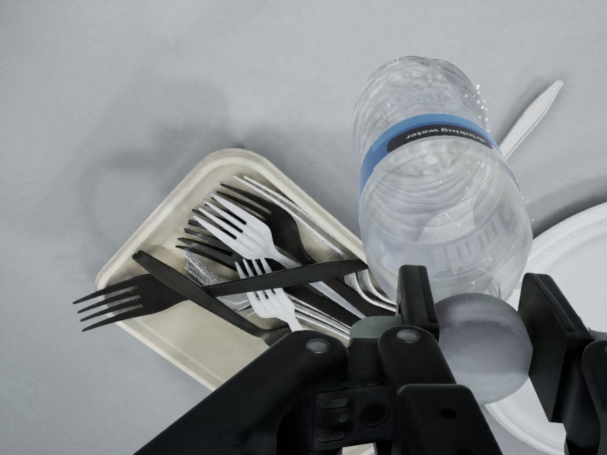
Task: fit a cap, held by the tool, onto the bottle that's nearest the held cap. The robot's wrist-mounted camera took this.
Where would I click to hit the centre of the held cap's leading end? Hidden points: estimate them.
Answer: (468, 335)
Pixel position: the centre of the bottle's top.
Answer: (464, 318)
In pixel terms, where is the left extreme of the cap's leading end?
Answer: (414, 345)
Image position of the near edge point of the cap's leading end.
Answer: (457, 292)
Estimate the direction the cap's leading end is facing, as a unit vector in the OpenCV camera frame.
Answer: [0.08, -0.49, 0.87]
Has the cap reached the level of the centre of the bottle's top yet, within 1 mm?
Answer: no
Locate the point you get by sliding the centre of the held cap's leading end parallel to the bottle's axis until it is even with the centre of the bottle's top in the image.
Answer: (460, 304)
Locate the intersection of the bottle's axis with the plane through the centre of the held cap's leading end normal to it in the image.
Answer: (471, 349)
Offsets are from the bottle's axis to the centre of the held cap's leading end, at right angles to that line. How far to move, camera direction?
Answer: 5 mm away from the camera.
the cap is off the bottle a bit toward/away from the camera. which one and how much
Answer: toward, 5 mm
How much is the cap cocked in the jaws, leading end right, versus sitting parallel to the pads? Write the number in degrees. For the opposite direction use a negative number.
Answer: -1.4
